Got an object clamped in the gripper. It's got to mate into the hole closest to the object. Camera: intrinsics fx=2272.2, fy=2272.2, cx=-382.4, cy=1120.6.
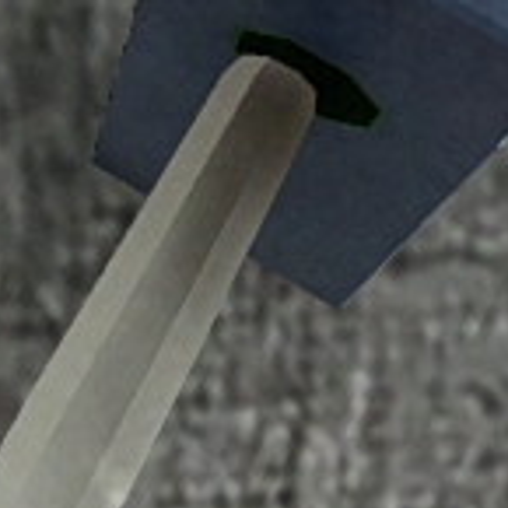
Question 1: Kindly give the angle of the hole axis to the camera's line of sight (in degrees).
74
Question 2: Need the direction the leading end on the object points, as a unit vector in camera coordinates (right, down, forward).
[0.46, -0.87, -0.18]
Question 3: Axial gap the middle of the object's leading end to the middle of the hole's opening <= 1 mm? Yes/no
Yes
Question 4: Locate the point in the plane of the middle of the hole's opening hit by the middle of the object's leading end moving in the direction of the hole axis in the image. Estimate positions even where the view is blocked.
[283, 67]
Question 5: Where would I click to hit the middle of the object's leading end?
[277, 78]
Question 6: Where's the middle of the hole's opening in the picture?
[306, 79]
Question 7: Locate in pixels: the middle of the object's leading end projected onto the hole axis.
[299, 90]
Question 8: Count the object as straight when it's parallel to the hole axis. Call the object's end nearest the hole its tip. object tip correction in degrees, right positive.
3
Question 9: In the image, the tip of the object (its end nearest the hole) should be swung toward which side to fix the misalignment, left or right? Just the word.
right
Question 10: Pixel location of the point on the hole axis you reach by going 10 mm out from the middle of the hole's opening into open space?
[225, 211]
